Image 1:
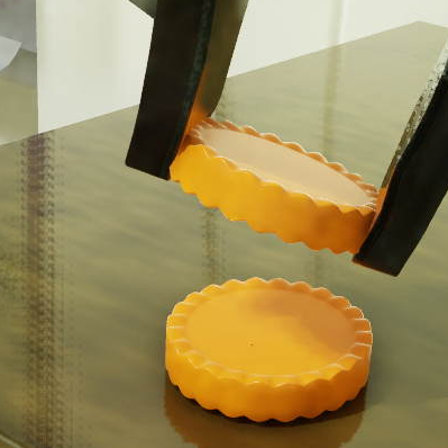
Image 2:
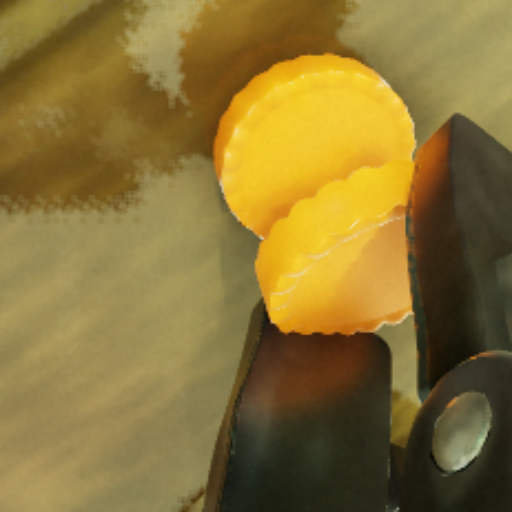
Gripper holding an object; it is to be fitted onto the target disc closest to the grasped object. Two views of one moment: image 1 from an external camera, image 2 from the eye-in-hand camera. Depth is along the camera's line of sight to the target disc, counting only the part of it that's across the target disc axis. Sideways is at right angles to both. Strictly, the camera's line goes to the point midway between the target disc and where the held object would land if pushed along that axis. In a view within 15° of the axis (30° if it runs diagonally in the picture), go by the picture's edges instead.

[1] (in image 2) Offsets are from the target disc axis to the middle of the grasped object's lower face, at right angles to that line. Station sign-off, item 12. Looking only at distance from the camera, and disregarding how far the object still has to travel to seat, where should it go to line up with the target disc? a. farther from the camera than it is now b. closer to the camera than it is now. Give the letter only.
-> a
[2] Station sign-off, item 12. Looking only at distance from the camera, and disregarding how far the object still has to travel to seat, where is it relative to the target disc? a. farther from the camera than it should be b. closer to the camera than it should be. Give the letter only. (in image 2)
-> b
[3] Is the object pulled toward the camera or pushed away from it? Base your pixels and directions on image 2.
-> pulled
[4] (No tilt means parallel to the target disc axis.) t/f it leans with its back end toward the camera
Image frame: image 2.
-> false
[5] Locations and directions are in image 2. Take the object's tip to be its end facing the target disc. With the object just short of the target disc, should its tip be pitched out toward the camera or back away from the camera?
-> Back away from the camera
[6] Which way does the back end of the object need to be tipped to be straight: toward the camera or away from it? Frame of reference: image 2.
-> The back end needs to be tipped toward the camera.
